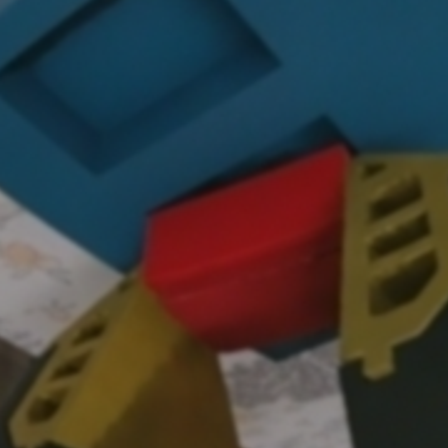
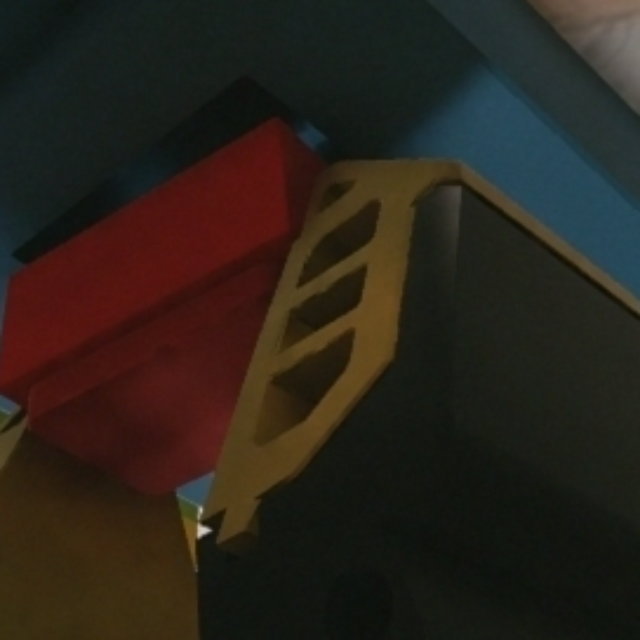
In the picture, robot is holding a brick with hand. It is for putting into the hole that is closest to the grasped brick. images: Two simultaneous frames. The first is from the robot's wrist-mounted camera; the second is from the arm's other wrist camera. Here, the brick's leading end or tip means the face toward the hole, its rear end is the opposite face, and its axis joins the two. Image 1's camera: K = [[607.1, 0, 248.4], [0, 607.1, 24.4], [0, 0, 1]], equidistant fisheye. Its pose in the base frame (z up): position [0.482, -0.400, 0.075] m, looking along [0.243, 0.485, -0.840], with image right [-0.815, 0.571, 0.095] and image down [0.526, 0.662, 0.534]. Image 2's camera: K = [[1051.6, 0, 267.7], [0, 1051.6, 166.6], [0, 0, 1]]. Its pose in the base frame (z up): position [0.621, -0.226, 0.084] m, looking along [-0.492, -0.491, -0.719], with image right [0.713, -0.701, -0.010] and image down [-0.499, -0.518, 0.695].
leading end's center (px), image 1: (272, 223)
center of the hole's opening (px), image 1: (271, 205)
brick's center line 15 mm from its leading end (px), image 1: (275, 275)
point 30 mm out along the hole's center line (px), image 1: (288, 311)
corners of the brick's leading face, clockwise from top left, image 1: (149, 215), (342, 143), (389, 226), (216, 283)
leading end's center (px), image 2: (208, 259)
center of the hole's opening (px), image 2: (207, 232)
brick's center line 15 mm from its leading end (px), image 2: (210, 345)
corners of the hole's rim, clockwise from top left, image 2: (9, 255), (245, 73), (416, 208), (178, 353)
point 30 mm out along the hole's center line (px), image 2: (195, 408)
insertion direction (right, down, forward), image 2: [0.01, -0.70, 0.72]
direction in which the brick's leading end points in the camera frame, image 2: [-0.07, -0.70, 0.71]
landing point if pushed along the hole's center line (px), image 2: (209, 231)
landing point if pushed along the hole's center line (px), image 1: (269, 205)
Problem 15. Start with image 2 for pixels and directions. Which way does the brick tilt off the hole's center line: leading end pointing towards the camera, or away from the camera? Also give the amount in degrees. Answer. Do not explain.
0.1° towards
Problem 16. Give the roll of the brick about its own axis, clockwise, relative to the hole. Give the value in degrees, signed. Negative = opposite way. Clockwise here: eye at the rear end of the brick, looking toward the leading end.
+7.8
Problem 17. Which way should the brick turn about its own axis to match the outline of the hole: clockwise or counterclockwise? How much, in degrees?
7.8° counterclockwise
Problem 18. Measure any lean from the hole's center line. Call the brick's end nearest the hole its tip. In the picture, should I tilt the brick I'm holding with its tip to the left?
No
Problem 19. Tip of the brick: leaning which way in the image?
Left
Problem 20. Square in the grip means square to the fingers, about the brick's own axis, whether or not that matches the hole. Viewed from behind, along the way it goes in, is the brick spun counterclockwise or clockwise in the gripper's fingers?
clockwise
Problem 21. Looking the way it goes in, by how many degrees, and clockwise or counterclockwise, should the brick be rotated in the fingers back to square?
It should be rotated 8.1° counterclockwise back to square.
